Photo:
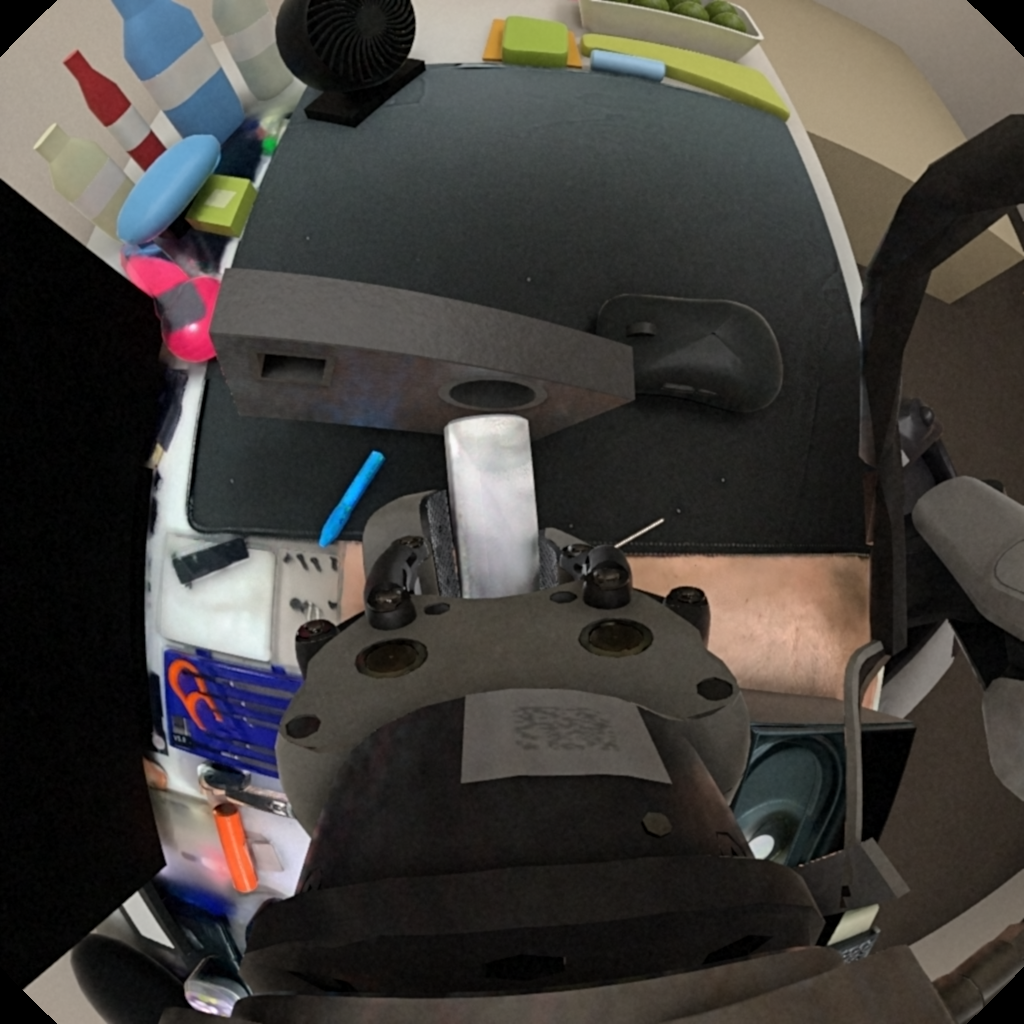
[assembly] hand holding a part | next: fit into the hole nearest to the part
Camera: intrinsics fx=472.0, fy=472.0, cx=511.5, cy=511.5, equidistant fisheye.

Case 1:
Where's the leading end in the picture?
[485, 419]
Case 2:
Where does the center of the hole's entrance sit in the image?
[492, 395]
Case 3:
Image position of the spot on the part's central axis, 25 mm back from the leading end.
[491, 487]
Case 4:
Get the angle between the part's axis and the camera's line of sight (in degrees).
80
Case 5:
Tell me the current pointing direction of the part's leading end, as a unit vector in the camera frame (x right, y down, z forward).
[-0.09, -1.00, -0.02]
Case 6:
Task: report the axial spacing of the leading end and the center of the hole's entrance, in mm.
9
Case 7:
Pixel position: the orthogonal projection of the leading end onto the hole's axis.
[491, 417]
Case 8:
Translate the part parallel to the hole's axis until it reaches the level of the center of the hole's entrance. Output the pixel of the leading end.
[486, 396]
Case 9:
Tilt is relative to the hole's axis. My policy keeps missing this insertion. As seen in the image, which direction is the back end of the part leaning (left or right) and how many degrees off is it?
Right, 7 degrees
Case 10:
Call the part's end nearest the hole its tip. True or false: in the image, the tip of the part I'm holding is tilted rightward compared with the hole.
False
